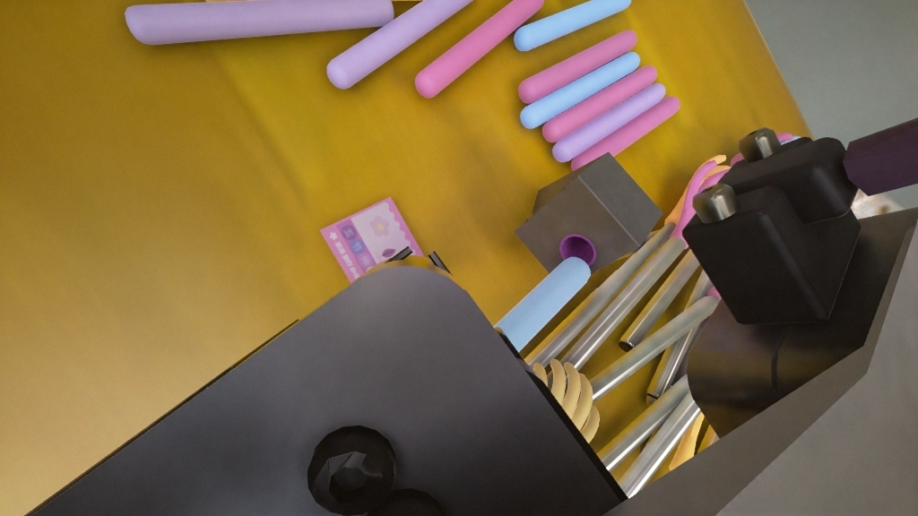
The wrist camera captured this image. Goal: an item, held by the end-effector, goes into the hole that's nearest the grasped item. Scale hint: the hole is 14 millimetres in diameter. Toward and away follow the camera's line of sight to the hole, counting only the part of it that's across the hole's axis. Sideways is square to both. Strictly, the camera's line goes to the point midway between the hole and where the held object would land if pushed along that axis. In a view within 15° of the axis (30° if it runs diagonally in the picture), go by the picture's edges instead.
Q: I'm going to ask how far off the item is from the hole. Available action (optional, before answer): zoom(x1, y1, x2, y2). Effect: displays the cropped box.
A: zoom(490, 220, 650, 380)
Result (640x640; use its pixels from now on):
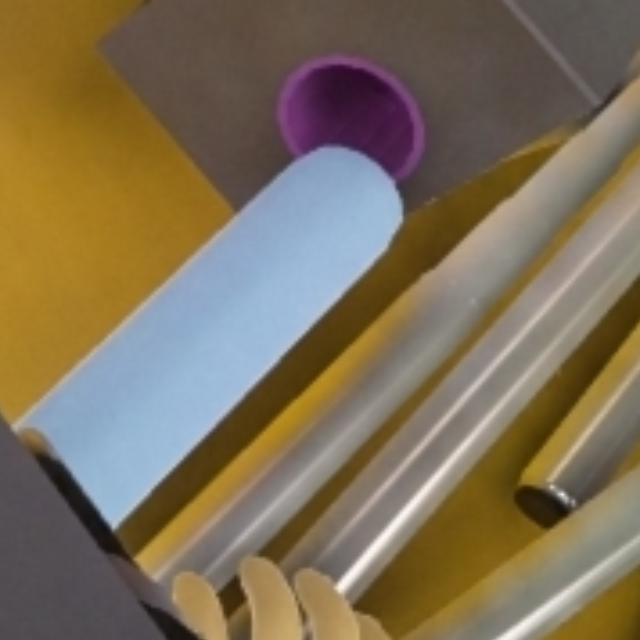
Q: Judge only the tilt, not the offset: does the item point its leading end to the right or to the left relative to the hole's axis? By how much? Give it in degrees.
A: 3° right
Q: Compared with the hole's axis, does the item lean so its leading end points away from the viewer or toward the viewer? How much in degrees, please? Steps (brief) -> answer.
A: Leading end at x=357, y=187
30 mm back along its center line: x=173, y=368
If it were straight, that would be at x=226, y=340
The difference has a component of 66.4 px away from the viewer
At about 7.47 px/mm, that's 66.4 / 7.47 = 8.9 mm
Its back end leans asin(8.9 / 30) = 17° that way, so its leading end points toward the viewer
So: 17° toward
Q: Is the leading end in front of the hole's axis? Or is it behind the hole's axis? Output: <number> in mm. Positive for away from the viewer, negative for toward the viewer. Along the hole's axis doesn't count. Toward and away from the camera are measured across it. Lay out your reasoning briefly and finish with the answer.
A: Leading end at x=357, y=187, hole at x=348, y=124
Gap along the axis ≈ 5.1 mm
Pushed straight in, it lands at x=376, y=164
Its miss has a component of 13.5 px away from the viewer
Scale that way ≈ 7.78 px/mm
Offset = 13.5 / 7.78 = 1.7 mm
So: +1.7
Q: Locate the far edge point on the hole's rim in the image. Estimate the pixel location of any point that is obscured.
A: x=313, y=165
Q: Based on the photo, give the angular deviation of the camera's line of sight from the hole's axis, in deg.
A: 36
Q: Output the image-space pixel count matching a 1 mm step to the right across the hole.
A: 9.6
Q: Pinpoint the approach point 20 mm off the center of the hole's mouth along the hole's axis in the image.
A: x=266, y=214
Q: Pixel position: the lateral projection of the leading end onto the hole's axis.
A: x=328, y=146
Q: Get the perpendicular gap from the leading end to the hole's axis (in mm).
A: 5.2
